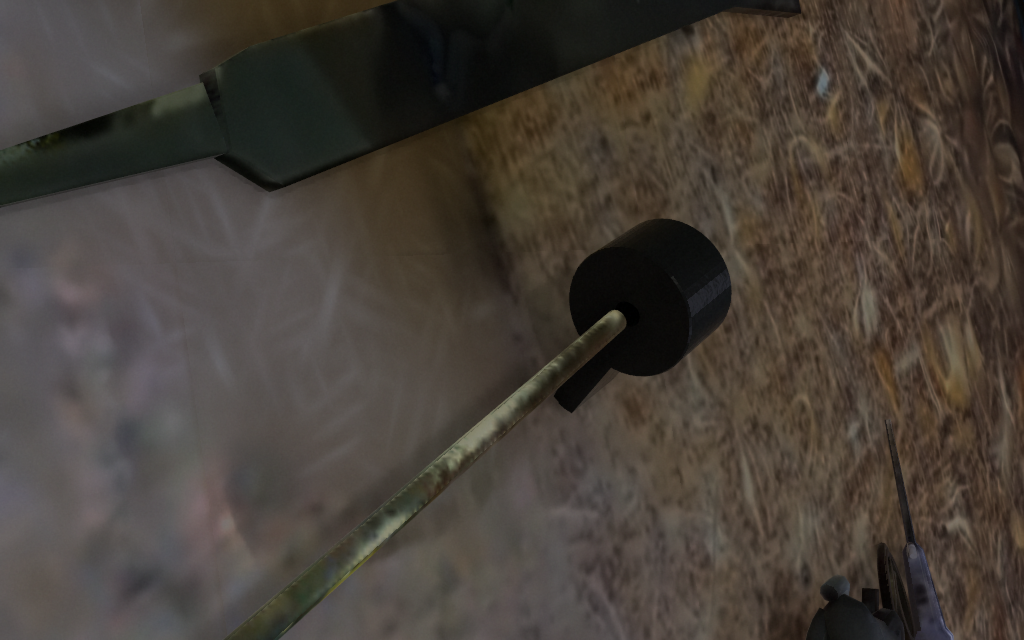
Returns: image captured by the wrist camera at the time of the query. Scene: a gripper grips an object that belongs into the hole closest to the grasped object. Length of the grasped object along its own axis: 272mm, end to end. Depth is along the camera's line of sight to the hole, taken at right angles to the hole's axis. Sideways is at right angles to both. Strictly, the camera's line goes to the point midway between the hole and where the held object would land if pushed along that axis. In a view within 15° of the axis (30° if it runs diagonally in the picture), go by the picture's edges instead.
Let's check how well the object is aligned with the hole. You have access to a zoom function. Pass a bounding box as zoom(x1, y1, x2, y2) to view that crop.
zoom(530, 250, 680, 400)
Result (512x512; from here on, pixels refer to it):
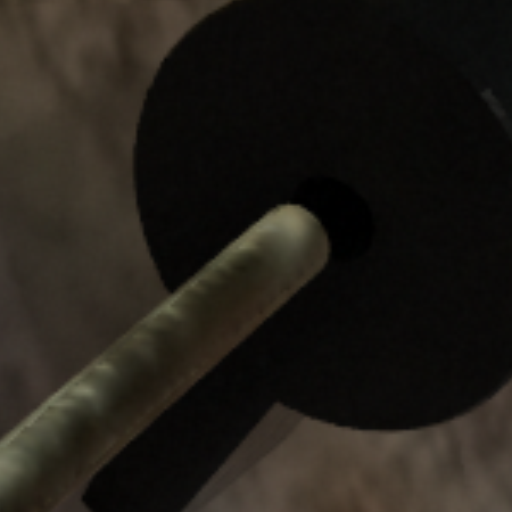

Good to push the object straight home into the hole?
Not yet. Swing the object's tail end 4 deg towards the camera, pivoting on its leading end. Shift the object 2 mm away from the camera. Then push it straight in.

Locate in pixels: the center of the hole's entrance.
(332,218)

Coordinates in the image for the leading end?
(297,239)

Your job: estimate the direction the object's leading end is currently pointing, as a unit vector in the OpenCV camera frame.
[0.60, -0.40, 0.69]

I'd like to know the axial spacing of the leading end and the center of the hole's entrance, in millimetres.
6 mm

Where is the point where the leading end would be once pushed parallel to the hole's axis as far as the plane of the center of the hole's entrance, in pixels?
(346,202)

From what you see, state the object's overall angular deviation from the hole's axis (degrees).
4 deg
